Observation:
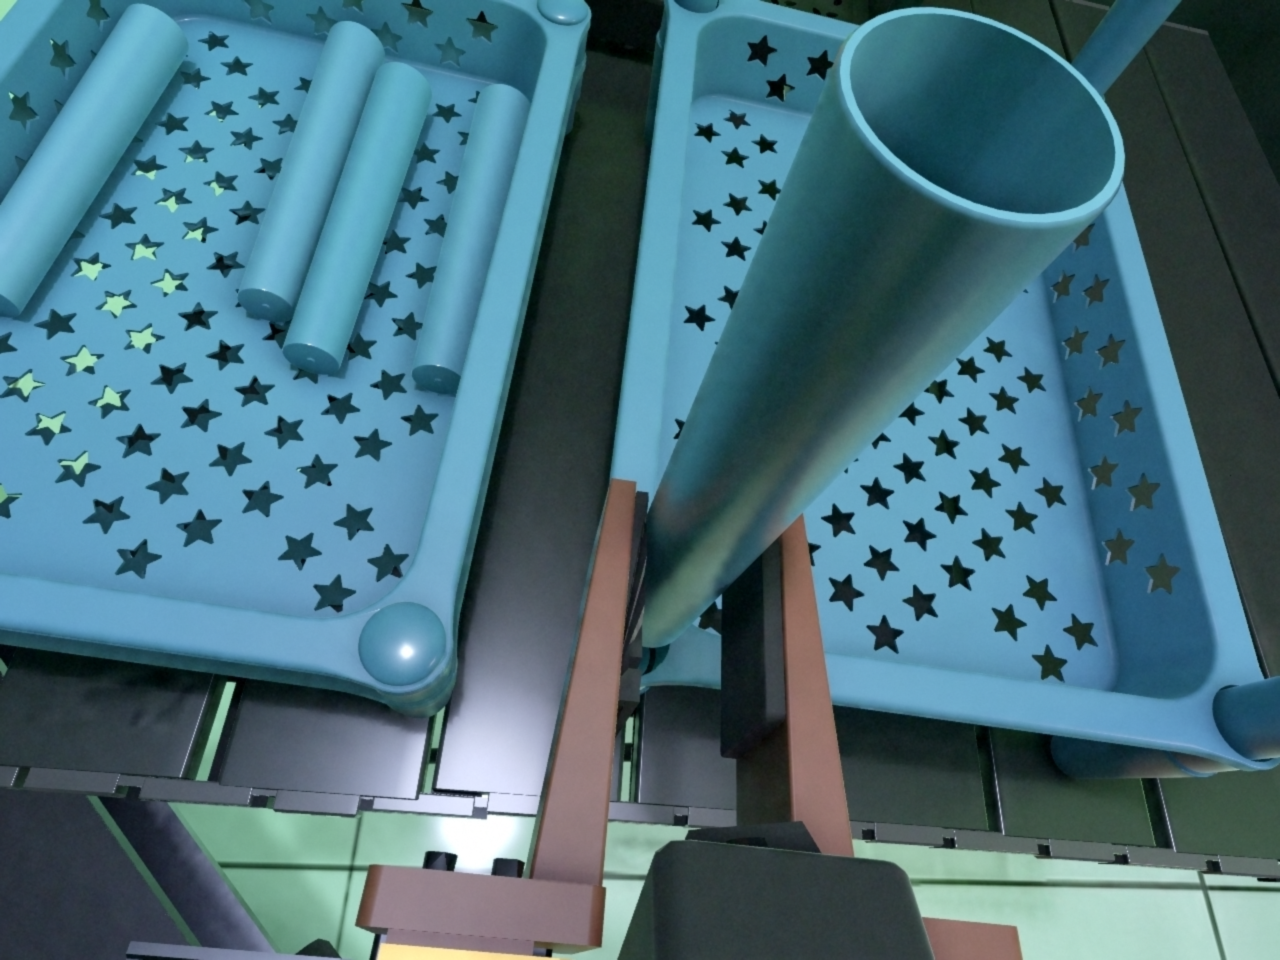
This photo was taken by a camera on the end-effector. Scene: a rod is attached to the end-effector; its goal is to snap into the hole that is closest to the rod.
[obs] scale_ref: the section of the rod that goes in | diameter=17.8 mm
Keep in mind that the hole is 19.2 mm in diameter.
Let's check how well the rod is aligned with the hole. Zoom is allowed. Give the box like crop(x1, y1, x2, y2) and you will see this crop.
crop(510, 440, 780, 710)
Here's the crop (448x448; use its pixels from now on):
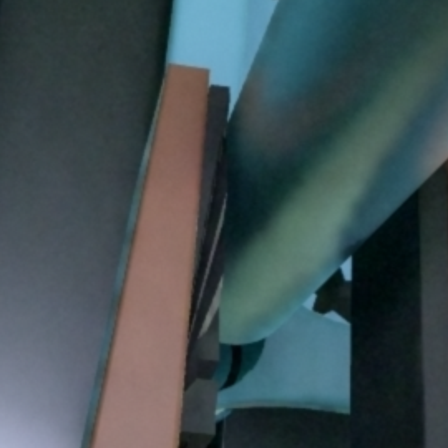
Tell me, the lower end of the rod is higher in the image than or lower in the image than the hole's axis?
higher
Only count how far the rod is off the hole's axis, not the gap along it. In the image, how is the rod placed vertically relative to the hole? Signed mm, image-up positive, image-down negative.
+2.5 mm
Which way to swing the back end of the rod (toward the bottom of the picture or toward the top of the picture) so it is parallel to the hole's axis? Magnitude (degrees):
1° up
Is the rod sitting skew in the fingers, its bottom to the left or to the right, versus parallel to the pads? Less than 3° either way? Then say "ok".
ok
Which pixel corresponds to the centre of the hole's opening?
[199, 324]
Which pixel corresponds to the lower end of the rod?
[231, 282]
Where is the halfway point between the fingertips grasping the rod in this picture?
[298, 157]
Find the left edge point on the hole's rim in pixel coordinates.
[131, 320]
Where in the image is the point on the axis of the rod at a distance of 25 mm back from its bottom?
[269, 224]
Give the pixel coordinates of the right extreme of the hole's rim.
[266, 327]
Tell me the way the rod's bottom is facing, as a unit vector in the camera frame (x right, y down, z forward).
[-0.17, 0.42, 0.89]
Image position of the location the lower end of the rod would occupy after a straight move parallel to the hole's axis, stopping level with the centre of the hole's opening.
[214, 307]
